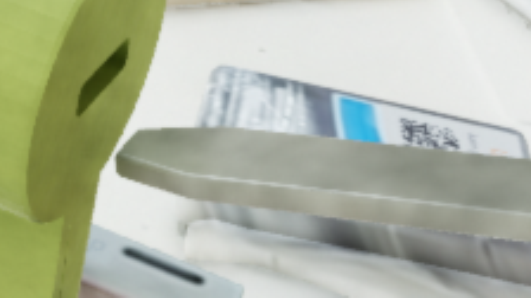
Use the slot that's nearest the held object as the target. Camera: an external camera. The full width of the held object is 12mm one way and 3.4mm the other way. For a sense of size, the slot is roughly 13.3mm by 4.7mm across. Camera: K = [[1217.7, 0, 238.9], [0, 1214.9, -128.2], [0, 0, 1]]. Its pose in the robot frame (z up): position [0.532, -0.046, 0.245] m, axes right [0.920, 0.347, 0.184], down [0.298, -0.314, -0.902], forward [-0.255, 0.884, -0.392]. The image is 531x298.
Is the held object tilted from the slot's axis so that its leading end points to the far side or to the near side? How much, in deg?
12.6° to the far side
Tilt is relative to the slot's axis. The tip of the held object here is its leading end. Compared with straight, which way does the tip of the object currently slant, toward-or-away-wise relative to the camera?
Away from the camera
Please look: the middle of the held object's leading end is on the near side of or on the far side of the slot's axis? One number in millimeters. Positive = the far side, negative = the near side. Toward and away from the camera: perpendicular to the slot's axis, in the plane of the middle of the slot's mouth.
+6.1
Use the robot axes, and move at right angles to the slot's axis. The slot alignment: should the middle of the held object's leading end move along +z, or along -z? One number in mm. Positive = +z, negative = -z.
+9.5
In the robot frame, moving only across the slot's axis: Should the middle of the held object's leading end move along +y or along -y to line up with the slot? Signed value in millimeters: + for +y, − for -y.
-0.5
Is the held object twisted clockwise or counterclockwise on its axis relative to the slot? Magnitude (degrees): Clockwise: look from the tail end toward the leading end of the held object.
0.2° clockwise
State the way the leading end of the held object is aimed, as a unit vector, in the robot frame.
[-0.95, 0.03, -0.31]
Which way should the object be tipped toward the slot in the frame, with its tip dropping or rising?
rising
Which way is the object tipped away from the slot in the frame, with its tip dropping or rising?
dropping
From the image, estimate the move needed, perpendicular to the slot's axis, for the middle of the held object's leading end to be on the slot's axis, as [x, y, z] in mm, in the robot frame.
[0.0, -0.5, 9.5]
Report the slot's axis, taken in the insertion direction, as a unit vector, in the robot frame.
[-1.00, 0.00, 0.00]
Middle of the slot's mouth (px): (103, 76)
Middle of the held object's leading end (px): (125, 151)
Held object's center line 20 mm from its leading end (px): (280, 169)
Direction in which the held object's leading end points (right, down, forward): [-0.92, -0.01, 0.39]
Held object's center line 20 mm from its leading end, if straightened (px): (279, 213)
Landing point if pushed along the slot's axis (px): (94, 139)
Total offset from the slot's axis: 9.5 mm
